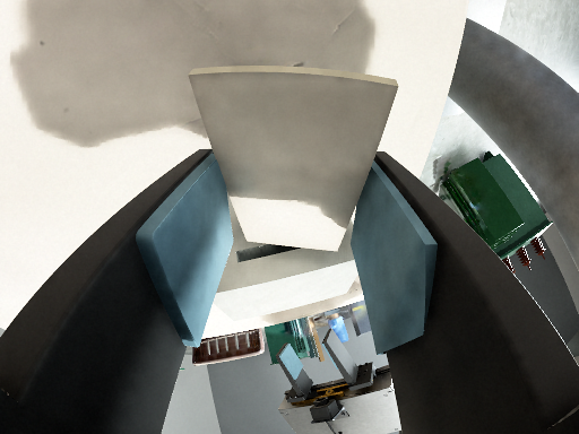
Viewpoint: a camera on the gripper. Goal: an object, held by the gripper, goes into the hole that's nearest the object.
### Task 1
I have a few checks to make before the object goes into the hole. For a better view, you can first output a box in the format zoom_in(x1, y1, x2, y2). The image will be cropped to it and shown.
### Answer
zoom_in(70, 0, 400, 330)
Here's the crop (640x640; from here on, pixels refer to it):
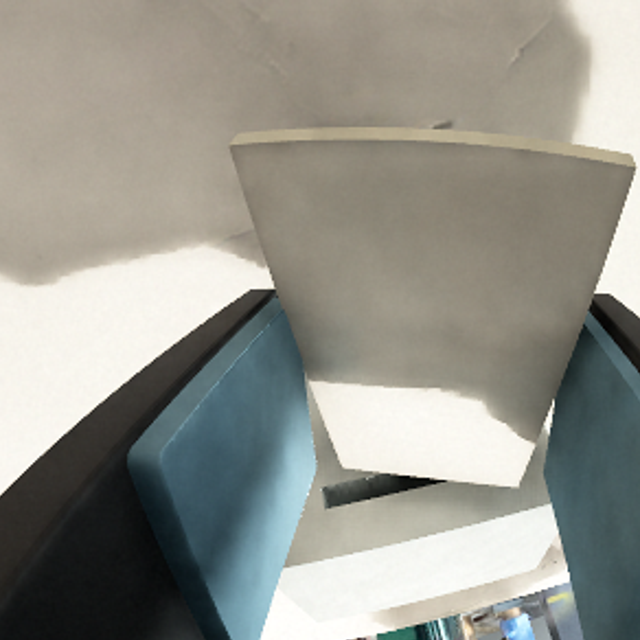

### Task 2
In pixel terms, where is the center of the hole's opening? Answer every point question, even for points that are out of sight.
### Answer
(412, 477)

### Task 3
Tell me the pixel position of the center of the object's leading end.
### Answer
(429, 472)

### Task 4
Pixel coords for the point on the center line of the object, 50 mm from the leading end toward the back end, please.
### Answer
(428, 303)

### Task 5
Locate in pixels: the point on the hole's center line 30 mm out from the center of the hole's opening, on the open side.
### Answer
(404, 391)

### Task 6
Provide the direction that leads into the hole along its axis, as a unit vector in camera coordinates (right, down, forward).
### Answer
[0.02, 0.56, 0.83]

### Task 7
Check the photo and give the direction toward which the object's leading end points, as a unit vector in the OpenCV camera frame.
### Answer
[0.01, 0.48, 0.88]

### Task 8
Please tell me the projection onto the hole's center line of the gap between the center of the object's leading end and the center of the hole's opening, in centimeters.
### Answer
0.45 cm

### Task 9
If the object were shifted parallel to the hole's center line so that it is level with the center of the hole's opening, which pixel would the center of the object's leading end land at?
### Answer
(430, 482)

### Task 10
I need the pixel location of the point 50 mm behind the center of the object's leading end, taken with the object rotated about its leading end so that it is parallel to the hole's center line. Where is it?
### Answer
(424, 278)

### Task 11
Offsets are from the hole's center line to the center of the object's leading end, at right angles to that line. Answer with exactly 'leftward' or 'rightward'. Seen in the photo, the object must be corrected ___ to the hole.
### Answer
leftward

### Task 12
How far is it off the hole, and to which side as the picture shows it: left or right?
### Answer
3.7 mm to the right

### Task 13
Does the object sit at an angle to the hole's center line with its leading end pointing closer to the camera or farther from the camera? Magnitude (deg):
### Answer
Farther, 5°

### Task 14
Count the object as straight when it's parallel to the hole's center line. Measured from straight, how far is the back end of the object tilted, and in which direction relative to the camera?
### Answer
5°, toward the camera

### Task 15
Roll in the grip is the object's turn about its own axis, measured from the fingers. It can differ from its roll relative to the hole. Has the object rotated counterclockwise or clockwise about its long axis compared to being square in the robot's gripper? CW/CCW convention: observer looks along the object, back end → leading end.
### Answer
Clockwise

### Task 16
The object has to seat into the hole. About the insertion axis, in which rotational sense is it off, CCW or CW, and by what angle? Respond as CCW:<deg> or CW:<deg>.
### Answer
CW:22

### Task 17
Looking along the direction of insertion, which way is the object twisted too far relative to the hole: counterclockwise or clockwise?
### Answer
clockwise

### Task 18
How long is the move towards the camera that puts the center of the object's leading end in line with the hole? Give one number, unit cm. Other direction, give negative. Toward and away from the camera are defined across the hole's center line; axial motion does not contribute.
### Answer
-0.14

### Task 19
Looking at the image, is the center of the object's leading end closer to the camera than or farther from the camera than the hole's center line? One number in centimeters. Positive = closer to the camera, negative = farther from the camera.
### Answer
0.14

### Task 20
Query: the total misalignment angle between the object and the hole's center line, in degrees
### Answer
5°
